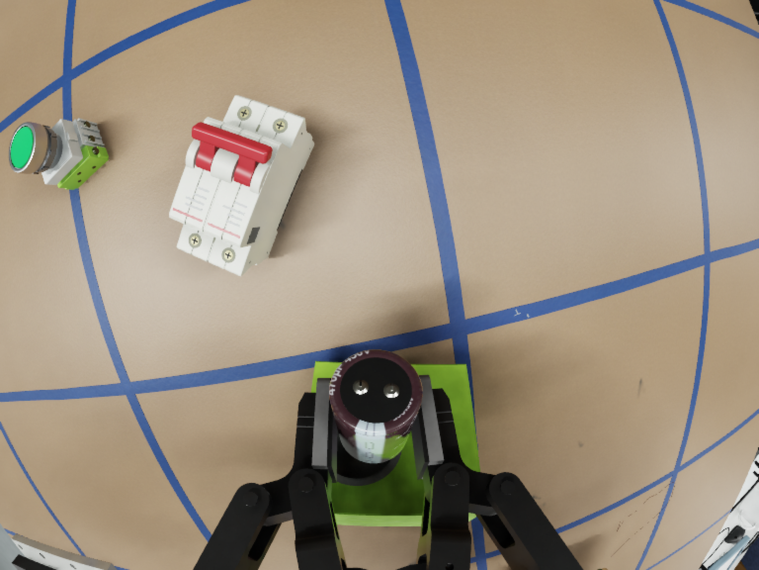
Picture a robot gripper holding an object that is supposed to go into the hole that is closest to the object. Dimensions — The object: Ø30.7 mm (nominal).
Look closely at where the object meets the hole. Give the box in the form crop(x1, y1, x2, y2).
crop(270, 370, 470, 570)
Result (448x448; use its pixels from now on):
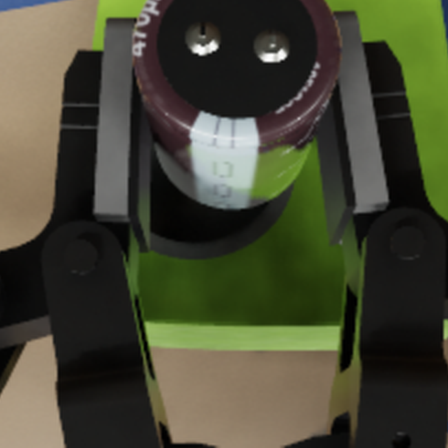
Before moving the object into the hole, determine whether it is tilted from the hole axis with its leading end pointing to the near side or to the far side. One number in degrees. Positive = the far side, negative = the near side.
+7
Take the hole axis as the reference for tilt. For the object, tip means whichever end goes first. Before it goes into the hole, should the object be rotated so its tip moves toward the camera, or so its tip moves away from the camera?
It should be rotated so its tip moves toward the camera.
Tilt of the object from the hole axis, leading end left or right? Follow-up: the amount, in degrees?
0 degrees
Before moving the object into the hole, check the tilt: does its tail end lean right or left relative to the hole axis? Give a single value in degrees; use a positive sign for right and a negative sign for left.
0
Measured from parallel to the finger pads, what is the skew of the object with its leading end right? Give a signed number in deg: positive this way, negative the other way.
0
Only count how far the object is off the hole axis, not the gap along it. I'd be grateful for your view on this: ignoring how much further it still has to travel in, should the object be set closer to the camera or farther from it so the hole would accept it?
closer
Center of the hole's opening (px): (194, 163)
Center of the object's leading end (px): (231, 136)
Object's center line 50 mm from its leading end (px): (237, 43)
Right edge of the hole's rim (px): (278, 160)
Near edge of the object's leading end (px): (235, 210)
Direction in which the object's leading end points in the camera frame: [-0.03, 0.63, 0.78]
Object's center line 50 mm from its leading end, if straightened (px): (233, 7)
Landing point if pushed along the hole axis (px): (231, 157)
